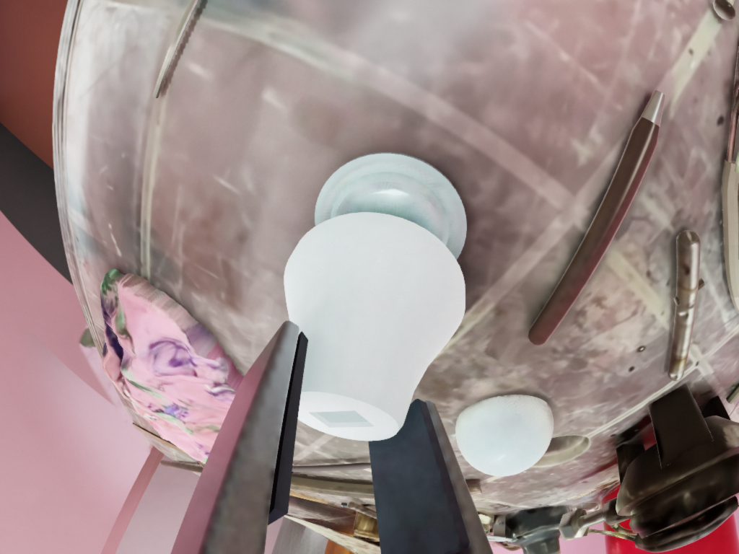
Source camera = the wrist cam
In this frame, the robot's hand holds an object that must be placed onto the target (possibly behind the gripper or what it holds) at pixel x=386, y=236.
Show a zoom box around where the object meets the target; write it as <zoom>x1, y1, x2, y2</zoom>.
<zoom>240, 170, 570, 500</zoom>
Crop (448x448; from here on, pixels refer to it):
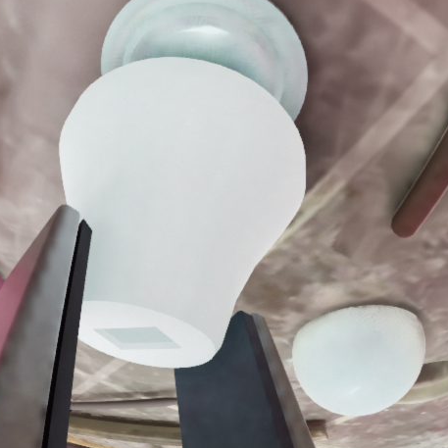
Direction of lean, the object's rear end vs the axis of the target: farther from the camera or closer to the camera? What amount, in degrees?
Farther, 6 degrees
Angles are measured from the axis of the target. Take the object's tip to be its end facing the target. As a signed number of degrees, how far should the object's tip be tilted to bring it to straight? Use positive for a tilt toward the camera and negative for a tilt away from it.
-6°
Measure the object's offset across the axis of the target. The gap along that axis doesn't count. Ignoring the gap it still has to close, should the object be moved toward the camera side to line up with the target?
Yes
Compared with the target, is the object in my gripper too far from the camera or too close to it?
It's too far from the camera.
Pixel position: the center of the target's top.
(198, 90)
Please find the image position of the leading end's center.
(184, 158)
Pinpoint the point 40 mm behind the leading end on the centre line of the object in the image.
(145, 305)
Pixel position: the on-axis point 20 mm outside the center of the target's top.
(183, 141)
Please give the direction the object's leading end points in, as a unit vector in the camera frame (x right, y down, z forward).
[0.19, -0.66, 0.73]
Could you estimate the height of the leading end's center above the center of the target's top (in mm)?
4.9 mm
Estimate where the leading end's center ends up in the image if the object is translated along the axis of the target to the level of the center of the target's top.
(187, 146)
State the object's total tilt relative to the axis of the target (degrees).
6 degrees
